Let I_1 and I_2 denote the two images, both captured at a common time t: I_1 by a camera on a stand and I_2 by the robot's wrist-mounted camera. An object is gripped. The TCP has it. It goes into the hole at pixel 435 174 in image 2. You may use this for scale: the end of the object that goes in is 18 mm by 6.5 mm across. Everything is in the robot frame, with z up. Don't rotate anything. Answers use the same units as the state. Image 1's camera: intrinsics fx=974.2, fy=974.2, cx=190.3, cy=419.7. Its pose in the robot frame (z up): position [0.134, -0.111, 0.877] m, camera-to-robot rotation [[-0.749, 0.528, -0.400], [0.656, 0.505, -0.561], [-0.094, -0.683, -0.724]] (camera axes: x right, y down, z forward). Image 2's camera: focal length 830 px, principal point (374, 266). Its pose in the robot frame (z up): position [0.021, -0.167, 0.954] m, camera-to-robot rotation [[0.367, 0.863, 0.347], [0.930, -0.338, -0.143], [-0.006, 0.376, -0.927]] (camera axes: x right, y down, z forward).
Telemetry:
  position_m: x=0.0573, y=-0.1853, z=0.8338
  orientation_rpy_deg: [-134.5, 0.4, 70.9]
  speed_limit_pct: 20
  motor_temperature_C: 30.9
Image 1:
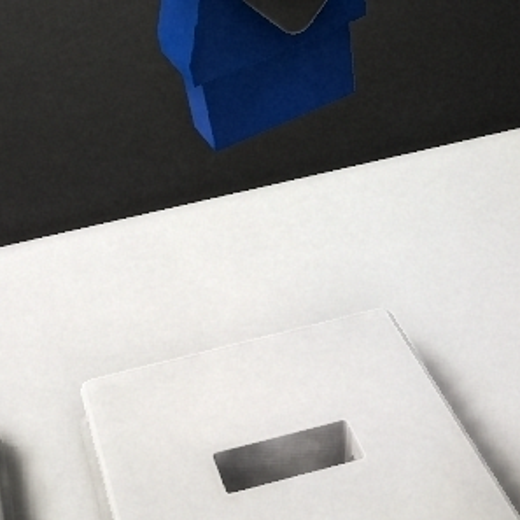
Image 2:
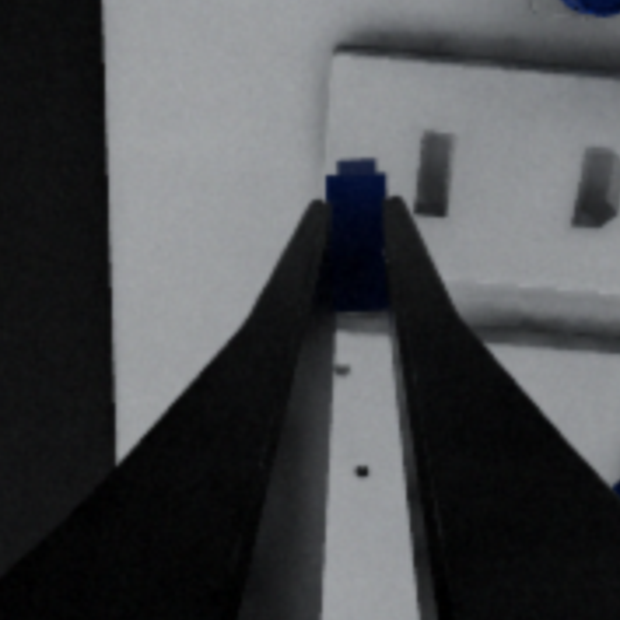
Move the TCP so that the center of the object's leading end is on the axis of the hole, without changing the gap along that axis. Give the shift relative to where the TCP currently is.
x=0.0114, y=0.0124, z=0.0000
